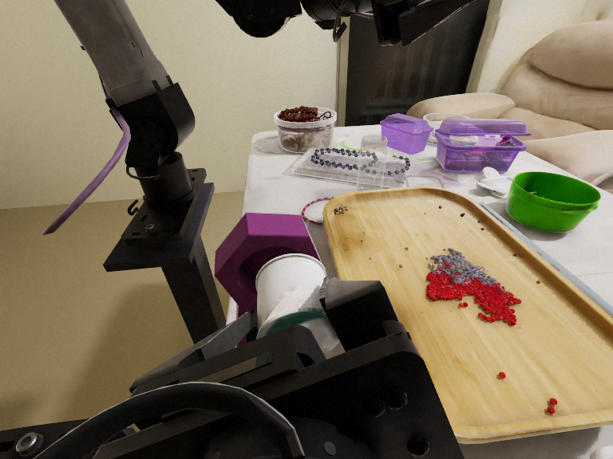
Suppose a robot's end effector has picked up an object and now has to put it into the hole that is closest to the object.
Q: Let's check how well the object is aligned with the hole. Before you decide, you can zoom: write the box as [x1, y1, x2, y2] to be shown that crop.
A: [190, 150, 370, 330]
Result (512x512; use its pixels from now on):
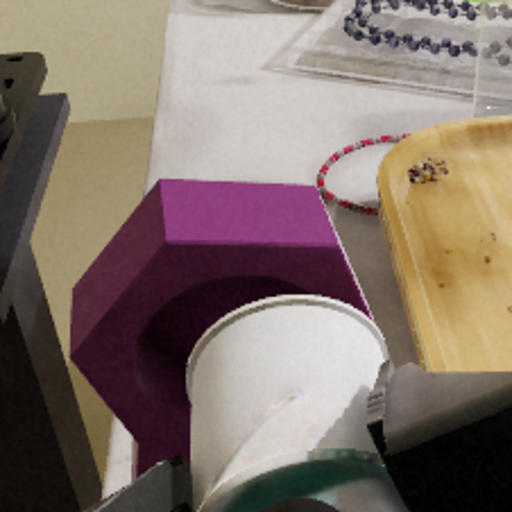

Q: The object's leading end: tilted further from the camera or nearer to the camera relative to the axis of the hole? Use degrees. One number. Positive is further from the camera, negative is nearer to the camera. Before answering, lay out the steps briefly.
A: If it were straight, the object would be seen about 45° from end-on
It's seen about 46° from end-on
Its tail end leans 46 - 45 = 1° further from the camera, so its leading end points nearer to the camera
Answer: -1

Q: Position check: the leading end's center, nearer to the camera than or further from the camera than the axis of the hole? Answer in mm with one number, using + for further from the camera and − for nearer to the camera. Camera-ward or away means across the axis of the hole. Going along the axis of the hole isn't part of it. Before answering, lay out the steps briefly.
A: Leading end at (288, 371), hole at (237, 356)
Gap along the axis ≈ 14.0 mm
Pushed straight in, it lands at (278, 333)
Its miss has a component of 13.5 px nearer to the camera
Scale that way ≈ 2.87 px/mm
Offset = 13.5 / 2.87 = 4.7 mm
Answer: -4.7

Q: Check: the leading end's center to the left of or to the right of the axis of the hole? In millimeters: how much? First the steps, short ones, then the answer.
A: Leading end at (288, 371), hole at (237, 356)
Gap along the axis ≈ 14.0 mm
Pushed straight in, it lands at (278, 333)
Its miss has a component of 45.6 px to the right
Scale that way ≈ 3.94 px/mm
Offset = 45.6 / 3.94 = 11.6 mm
Answer: 11.6 mm right

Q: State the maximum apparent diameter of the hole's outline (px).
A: 205

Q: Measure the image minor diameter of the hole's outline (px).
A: 149

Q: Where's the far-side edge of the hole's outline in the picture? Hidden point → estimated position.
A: (253, 424)

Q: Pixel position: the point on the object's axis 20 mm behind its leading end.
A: (298, 436)

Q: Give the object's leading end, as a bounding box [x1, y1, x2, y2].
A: [186, 293, 387, 439]

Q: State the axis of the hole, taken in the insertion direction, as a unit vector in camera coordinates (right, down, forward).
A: [-0.22, -0.56, 0.80]

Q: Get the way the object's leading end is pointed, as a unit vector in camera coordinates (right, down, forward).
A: [-0.15, -0.58, 0.80]

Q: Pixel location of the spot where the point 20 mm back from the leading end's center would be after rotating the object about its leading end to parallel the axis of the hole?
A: (304, 434)
